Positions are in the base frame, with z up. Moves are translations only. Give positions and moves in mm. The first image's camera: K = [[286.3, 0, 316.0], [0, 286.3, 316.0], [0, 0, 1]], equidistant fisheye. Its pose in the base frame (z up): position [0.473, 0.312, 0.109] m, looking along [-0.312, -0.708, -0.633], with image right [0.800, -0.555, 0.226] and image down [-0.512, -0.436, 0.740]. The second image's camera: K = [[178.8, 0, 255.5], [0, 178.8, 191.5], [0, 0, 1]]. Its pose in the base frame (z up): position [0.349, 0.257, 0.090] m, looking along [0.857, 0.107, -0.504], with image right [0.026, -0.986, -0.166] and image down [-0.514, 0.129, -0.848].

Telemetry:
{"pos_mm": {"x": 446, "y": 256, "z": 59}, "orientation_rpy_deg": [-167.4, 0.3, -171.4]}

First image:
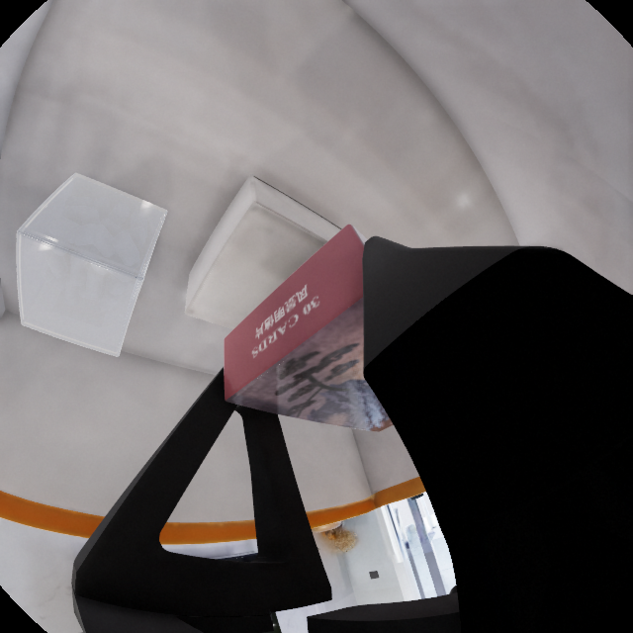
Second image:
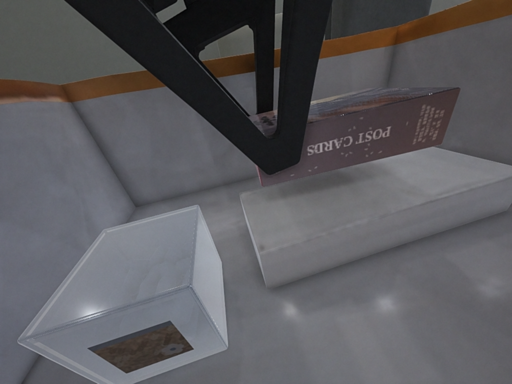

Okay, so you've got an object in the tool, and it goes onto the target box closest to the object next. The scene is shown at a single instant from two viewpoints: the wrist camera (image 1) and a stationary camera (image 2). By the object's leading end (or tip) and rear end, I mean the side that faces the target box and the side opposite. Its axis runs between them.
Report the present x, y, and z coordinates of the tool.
{"x": 446, "y": 256, "z": 59}
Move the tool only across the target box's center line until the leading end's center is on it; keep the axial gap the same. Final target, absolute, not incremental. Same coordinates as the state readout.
{"x": 440, "y": 234, "z": 59}
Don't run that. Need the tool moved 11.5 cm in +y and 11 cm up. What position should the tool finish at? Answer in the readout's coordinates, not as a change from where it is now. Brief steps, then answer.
Now at {"x": 446, "y": 256, "z": 59}
Move by {"x": 0, "y": 115, "z": 110}
x: 446 + 0 = 446
y: 256 + 115 = 371
z: 59 + 110 = 169
=> {"x": 446, "y": 371, "z": 169}
